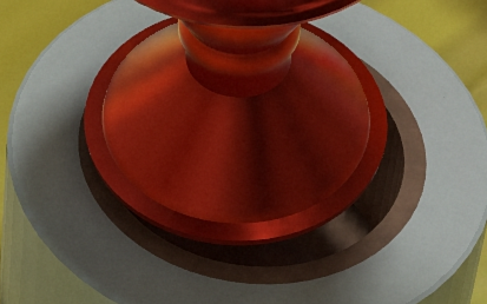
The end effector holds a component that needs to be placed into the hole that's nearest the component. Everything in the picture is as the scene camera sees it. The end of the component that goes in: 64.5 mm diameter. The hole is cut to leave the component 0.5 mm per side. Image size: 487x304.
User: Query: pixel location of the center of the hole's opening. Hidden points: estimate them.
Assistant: (253, 149)
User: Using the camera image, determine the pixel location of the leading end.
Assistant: (236, 127)
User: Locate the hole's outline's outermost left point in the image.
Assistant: (101, 129)
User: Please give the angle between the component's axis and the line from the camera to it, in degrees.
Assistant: 39
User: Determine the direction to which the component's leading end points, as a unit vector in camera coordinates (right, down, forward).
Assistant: [-0.09, 0.58, 0.81]
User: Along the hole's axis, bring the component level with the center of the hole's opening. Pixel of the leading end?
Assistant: (234, 144)
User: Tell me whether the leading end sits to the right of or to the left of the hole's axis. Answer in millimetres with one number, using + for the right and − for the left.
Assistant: -4.3
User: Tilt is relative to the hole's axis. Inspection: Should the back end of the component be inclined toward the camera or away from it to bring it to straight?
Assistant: The back end should be inclined 3° away from the camera.
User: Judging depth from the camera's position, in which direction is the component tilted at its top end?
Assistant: Toward the camera's position
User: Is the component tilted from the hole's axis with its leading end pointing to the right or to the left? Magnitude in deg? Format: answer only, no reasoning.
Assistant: 3 deg right
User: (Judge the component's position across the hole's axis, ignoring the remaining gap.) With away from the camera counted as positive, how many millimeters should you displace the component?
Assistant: -0.8 mm
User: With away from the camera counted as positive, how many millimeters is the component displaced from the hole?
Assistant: 0.8 mm
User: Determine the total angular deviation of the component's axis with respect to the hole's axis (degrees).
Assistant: 5
